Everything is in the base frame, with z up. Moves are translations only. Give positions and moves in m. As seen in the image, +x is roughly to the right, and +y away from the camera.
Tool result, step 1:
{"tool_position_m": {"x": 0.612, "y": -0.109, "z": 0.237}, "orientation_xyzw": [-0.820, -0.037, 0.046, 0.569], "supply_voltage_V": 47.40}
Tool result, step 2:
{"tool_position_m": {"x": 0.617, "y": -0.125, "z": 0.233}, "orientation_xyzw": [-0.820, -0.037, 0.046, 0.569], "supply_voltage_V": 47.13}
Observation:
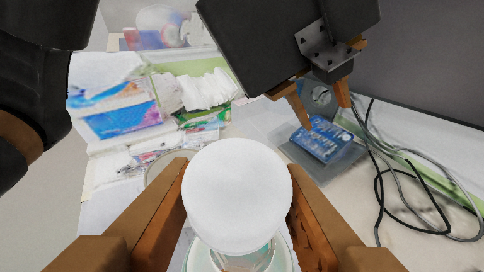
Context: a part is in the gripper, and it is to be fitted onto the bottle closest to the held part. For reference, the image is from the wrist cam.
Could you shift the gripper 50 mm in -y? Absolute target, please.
{"x": 0.617, "y": -0.175, "z": 0.233}
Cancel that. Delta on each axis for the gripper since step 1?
{"x": 0.005, "y": -0.016, "z": -0.004}
